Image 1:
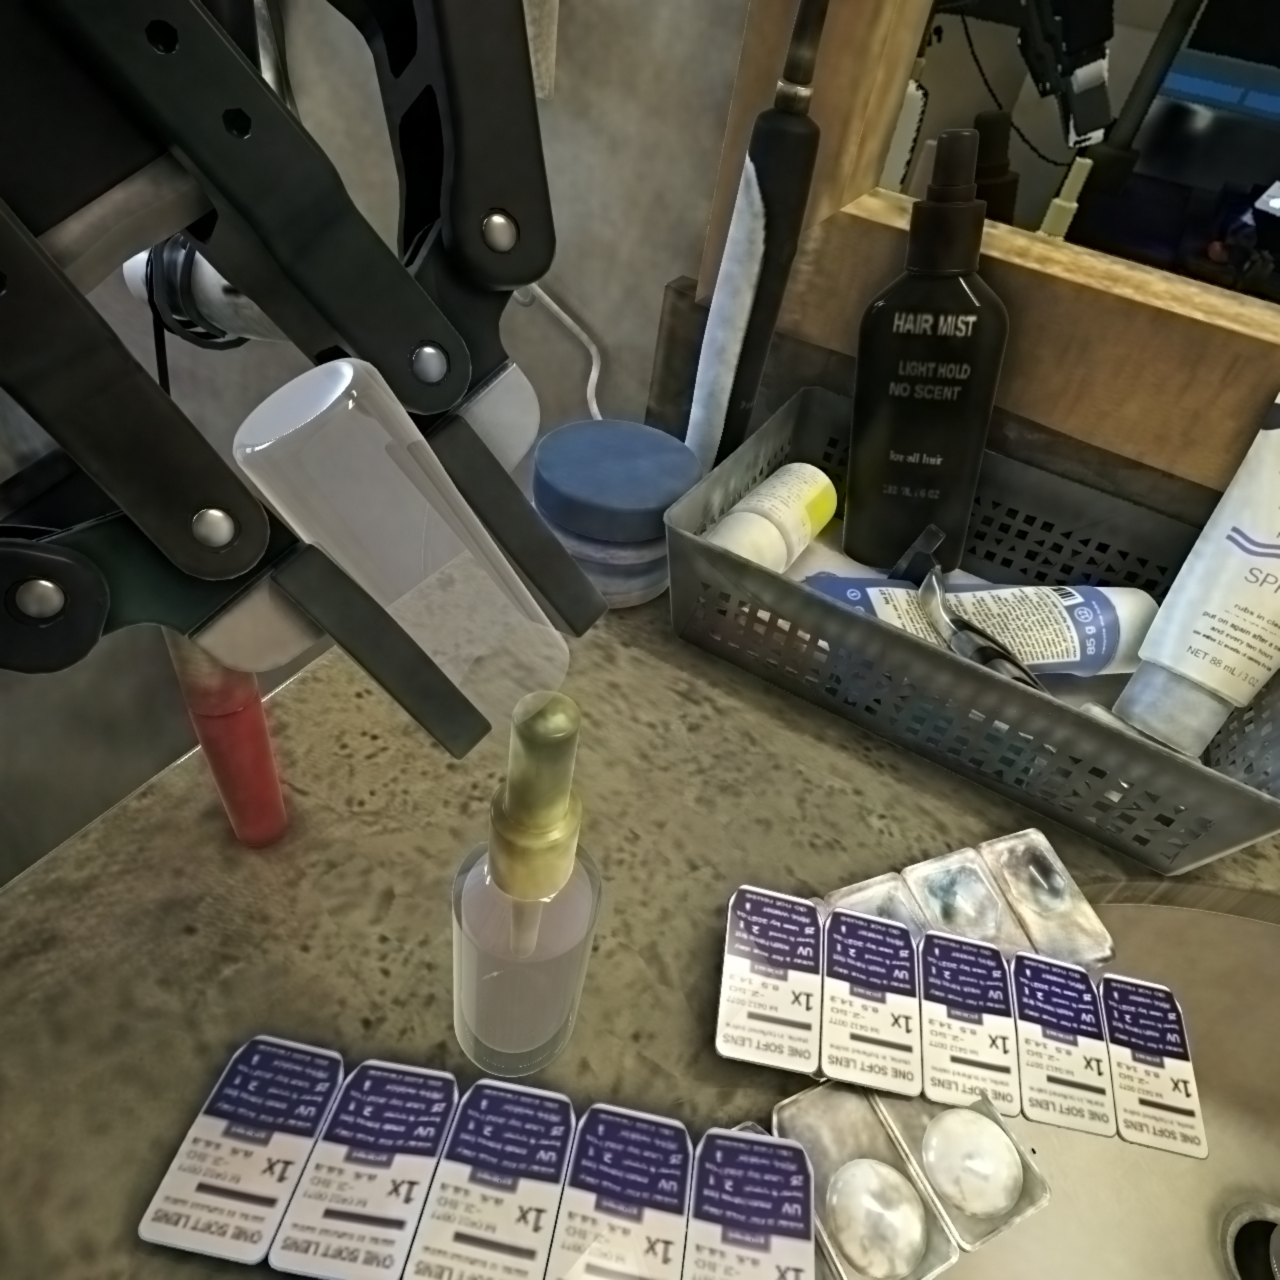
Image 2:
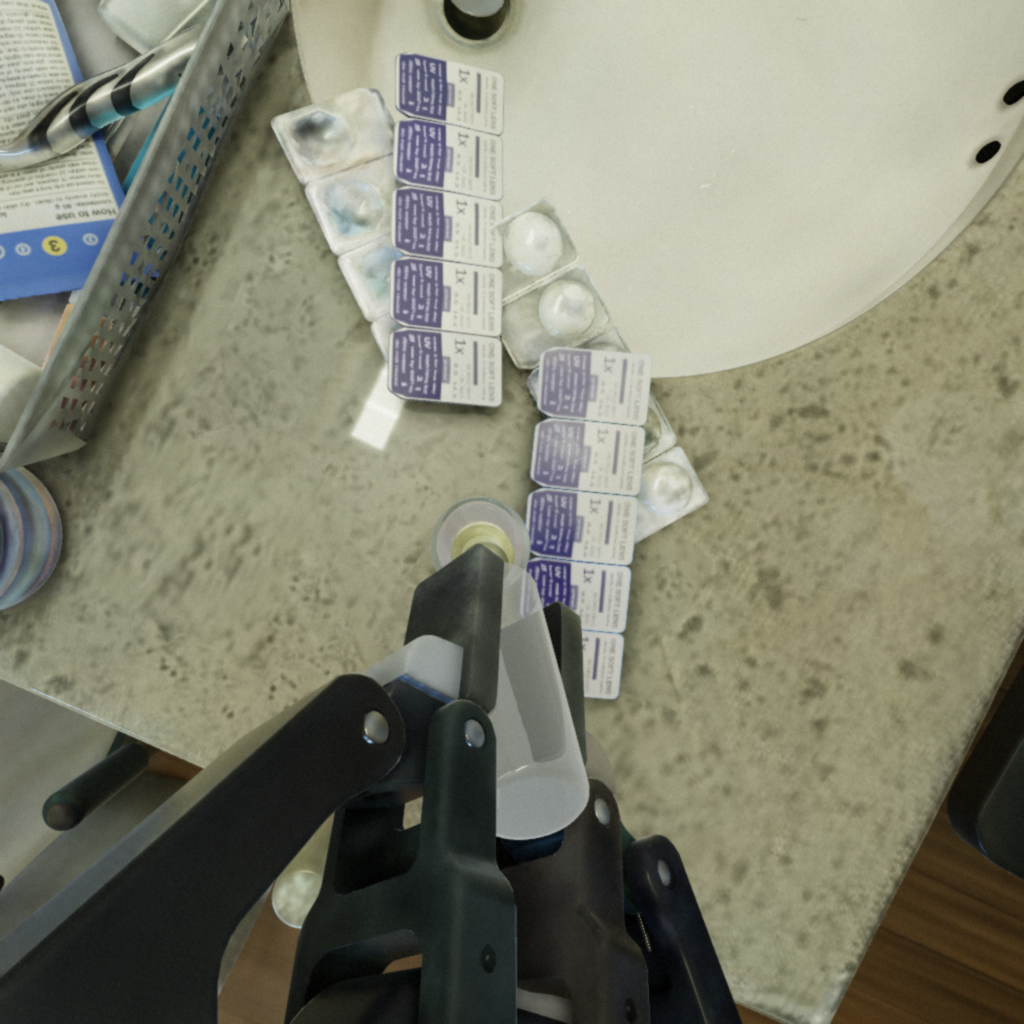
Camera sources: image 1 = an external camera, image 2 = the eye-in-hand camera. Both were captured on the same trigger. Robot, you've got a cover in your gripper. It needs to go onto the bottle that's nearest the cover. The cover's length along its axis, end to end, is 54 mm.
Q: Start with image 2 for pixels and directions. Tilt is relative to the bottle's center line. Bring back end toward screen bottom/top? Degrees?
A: Toward screen top, 30°

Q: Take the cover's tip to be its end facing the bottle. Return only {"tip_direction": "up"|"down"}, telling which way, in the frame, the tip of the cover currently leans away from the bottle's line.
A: {"tip_direction": "up"}

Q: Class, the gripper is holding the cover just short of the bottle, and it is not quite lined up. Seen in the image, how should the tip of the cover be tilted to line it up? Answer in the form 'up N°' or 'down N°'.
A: down 30°

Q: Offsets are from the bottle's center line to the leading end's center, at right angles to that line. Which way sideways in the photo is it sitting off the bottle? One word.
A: right

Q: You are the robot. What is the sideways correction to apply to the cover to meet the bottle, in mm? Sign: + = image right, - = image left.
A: -1.6 mm

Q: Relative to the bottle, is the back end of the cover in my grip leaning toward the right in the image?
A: Yes

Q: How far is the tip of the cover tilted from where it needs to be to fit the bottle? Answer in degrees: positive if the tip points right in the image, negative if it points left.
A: -5°

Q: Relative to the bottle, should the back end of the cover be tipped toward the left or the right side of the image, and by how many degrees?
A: Toward the left side, 5 degrees

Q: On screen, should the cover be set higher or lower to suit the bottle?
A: higher
